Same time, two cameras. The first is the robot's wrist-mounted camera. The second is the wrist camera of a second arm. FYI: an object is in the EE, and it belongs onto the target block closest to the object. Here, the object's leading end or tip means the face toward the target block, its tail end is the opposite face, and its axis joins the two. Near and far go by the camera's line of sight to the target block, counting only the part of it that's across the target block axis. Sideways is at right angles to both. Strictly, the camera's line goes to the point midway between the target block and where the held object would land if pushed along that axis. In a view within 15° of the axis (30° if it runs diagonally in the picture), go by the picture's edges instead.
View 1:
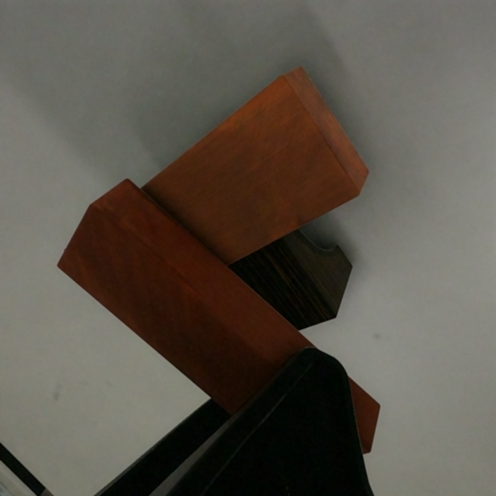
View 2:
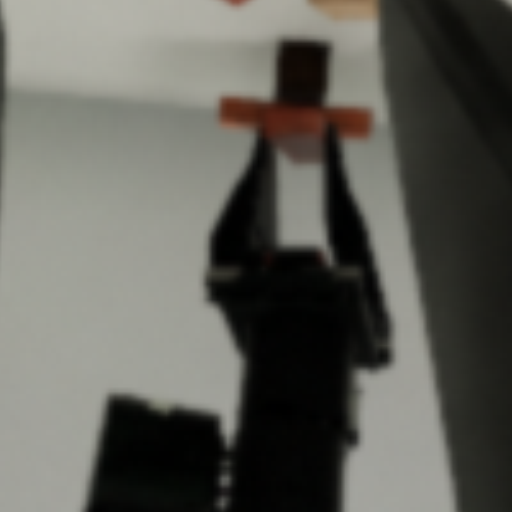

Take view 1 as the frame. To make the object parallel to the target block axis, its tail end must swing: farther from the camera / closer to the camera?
Closer

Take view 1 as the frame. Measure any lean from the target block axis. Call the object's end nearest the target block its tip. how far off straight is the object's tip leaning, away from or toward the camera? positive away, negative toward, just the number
-6°

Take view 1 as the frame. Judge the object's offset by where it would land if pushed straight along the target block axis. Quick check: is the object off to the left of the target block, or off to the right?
It's off to the left.

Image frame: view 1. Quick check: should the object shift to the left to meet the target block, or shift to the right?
It should shift to the right.

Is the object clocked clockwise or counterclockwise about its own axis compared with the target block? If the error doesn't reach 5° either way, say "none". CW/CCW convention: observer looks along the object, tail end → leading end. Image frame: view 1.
Counterclockwise

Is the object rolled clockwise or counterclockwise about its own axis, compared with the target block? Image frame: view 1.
Counterclockwise

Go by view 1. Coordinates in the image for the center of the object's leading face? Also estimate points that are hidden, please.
(230, 317)

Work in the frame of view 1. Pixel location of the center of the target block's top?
(266, 291)

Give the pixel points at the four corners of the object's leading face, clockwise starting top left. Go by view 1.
(128, 175), (382, 404), (311, 428), (91, 236)

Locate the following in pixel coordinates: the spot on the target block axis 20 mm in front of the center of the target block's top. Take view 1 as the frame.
(241, 333)

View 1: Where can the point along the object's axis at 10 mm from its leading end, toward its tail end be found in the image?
(214, 343)

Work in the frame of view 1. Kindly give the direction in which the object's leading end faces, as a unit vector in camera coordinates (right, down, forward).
[0.40, -0.55, 0.73]

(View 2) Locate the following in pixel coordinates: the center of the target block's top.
(300, 96)

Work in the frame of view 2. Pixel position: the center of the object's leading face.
(304, 125)

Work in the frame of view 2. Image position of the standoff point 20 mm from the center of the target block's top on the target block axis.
(297, 131)

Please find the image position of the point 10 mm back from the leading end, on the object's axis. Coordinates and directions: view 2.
(304, 142)

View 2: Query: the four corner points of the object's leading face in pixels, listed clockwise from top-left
(263, 109), (316, 107), (341, 138), (293, 140)

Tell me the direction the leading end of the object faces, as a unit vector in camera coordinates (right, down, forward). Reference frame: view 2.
[0.01, -0.95, 0.32]

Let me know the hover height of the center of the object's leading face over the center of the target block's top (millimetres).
15.4 mm

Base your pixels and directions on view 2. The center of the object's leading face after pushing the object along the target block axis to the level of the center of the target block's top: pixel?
(306, 98)

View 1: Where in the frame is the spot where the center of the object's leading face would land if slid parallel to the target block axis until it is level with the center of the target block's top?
(250, 286)

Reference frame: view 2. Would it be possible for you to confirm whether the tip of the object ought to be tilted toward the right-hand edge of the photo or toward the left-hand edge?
It ought to be tilted toward the right-hand edge.
